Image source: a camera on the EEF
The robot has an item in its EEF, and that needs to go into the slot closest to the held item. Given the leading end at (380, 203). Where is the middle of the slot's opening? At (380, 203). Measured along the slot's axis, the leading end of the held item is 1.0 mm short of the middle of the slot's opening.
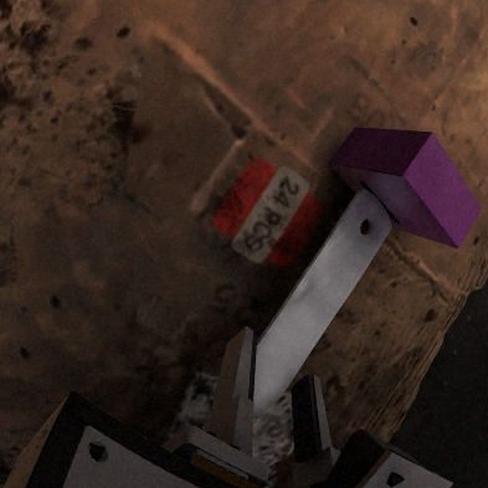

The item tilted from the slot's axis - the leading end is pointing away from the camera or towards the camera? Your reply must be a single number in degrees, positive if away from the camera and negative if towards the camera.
5
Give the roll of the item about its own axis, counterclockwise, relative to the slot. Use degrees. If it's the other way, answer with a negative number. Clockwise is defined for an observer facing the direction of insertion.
-5
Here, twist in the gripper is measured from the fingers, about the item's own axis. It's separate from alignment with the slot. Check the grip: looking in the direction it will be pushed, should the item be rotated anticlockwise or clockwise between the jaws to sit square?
It should be rotated anticlockwise between the jaws.
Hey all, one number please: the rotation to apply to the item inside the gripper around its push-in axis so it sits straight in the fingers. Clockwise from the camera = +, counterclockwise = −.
-19°
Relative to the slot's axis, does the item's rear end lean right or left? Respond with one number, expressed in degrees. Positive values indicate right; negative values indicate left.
1
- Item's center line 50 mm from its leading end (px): (325, 286)
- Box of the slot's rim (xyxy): [358, 180, 401, 224]
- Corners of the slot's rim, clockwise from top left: (358, 180), (364, 181), (401, 224), (395, 222)
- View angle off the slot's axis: 73°
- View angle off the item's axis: 67°
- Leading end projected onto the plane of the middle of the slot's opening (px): (381, 202)
